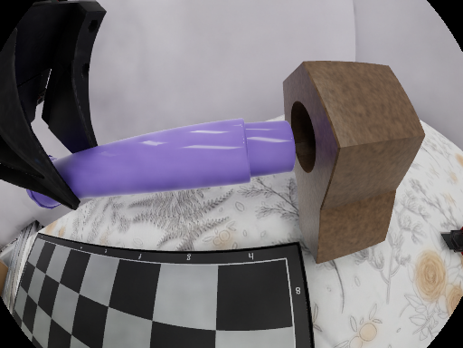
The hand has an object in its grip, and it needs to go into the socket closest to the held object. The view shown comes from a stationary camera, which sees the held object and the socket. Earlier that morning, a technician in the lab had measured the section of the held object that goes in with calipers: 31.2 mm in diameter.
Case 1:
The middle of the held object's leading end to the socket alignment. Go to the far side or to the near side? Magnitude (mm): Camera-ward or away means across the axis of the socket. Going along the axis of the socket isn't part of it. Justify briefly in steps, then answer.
Leading end at [289, 146], socket at [301, 137]
Gap along the axis ≈ 7.1 mm
Pushed straight in, it lands at [303, 144]
Its miss has a component of 0.5 px to the near side
Scale that way ≈ 0.62 px/mm
Offset = 0.5 / 0.62 = 0.8 mm
Answer: far side, 0.8 mm
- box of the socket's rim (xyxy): [290, 101, 315, 173]
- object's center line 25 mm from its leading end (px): [237, 151]
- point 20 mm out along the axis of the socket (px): [261, 143]
